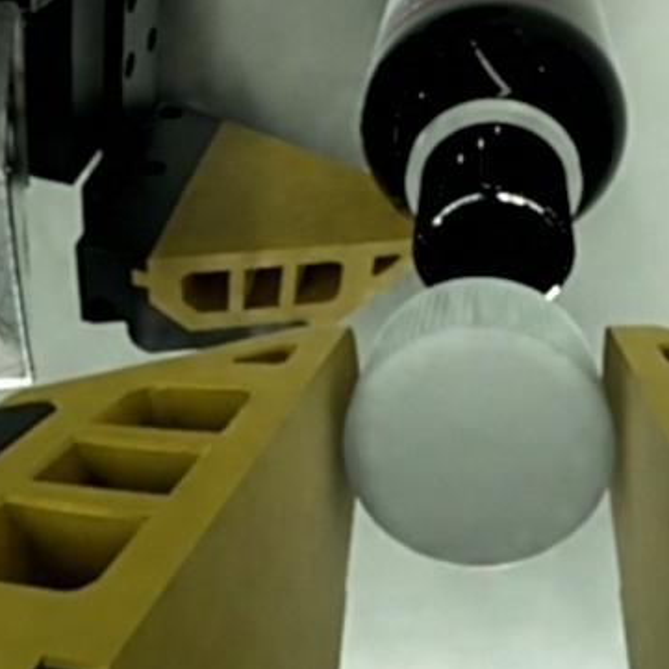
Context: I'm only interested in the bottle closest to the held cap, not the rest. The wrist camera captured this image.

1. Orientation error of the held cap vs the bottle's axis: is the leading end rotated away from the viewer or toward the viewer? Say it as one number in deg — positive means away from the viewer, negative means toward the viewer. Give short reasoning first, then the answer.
Leading end at [480, 390]
10 mm back along its center line: [479, 421]
If it were straight, that would be at [480, 452]
The difference has a component of 25.2 px toward the viewer
At about 6.21 px/mm, that's 25.2 / 6.21 = 4.1 mm
Its rear end leans asin(4.1 / 10) = 24° that way, so its leading end points away from the viewer
=> +24
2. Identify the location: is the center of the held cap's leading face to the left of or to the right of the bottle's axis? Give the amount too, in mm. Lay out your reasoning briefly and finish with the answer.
Leading end at [480, 390], bottle at [493, 253]
Gap along the axis ≈ 27.6 mm
Pushed straight on, it lands at [482, 253]
Its miss has a component of 11.6 px to the left
Scale that way ≈ 7.09 px/mm
Offset = 11.6 / 7.09 = 1.6 mm
=> 1.6 mm left
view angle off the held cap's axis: 20 degrees
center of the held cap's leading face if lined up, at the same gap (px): [494, 390]
